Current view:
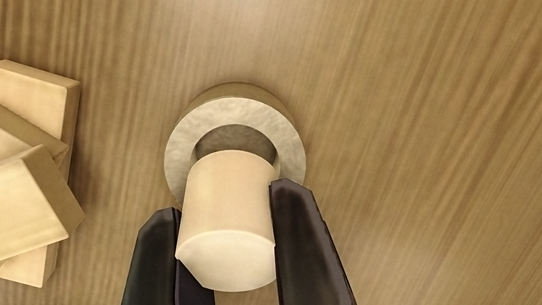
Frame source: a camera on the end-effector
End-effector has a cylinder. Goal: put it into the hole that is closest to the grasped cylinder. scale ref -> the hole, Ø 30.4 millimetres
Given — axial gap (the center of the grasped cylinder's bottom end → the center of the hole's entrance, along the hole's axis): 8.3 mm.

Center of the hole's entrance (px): [234, 168]
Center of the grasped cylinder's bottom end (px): [233, 184]
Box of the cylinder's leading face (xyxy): [187, 149, 278, 213]
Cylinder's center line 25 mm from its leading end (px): [230, 249]
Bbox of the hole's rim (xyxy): [189, 124, 280, 208]
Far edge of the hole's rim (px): [231, 208]
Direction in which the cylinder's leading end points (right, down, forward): [0.03, -0.71, 0.71]
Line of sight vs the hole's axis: 21 degrees
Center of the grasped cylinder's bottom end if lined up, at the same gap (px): [233, 177]
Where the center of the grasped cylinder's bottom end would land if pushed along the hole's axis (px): [233, 174]
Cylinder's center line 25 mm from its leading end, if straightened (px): [230, 222]
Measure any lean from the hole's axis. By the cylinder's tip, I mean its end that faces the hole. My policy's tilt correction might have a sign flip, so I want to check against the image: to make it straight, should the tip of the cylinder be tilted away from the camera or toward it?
The tip should be tilted away from the camera.
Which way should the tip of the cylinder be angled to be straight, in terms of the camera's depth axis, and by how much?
Away from the camera, 22°
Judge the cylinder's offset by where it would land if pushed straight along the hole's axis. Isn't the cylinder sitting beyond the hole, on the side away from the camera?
Yes
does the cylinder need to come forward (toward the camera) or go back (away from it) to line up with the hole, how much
forward, 2.2 mm
